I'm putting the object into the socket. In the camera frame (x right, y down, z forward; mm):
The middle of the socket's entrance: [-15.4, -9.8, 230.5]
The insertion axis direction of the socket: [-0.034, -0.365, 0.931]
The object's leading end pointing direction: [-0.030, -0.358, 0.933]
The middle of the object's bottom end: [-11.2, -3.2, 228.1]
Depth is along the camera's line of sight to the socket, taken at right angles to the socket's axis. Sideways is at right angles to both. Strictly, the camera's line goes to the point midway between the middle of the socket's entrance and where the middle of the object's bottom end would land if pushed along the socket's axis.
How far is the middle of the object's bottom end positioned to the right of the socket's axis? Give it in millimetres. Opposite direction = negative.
4.5

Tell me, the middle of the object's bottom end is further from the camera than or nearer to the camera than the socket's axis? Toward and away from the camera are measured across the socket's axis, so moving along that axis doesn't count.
Further

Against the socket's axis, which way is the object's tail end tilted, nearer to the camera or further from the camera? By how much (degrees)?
0 degrees
